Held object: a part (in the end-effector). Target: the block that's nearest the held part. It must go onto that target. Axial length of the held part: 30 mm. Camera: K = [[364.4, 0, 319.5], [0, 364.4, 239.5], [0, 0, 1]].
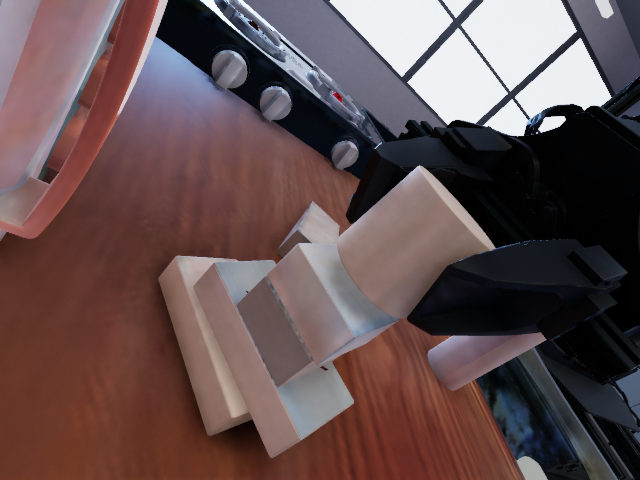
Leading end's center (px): (373, 274)
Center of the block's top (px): (352, 283)
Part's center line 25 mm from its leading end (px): (443, 219)
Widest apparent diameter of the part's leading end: 104 px
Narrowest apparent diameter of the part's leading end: 36 px
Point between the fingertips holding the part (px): (397, 236)
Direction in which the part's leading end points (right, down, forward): [-0.68, 0.62, 0.39]
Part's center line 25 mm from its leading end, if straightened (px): (441, 218)
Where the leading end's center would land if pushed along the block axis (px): (355, 288)

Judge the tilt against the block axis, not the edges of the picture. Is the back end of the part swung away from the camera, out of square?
Yes

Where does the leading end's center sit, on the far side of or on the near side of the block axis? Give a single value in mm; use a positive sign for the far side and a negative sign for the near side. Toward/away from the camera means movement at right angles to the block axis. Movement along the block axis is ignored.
-1

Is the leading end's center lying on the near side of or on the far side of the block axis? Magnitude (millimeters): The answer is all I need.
Near side, 1 mm
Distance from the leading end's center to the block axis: 2 mm
